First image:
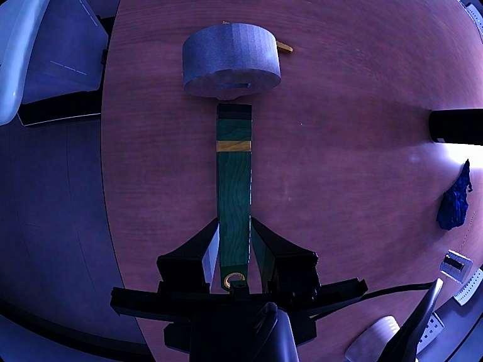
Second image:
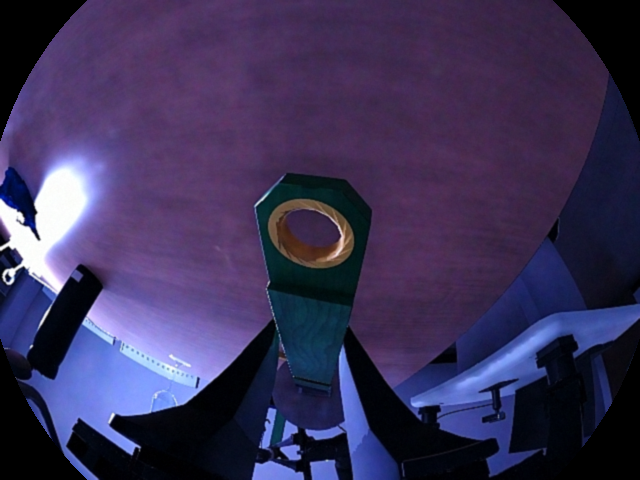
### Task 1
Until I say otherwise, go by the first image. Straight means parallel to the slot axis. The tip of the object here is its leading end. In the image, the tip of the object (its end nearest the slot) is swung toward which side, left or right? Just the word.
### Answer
right

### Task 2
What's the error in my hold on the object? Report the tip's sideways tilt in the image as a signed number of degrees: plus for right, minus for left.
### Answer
6°

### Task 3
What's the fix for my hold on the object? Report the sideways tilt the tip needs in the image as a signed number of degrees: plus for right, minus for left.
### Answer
-6°
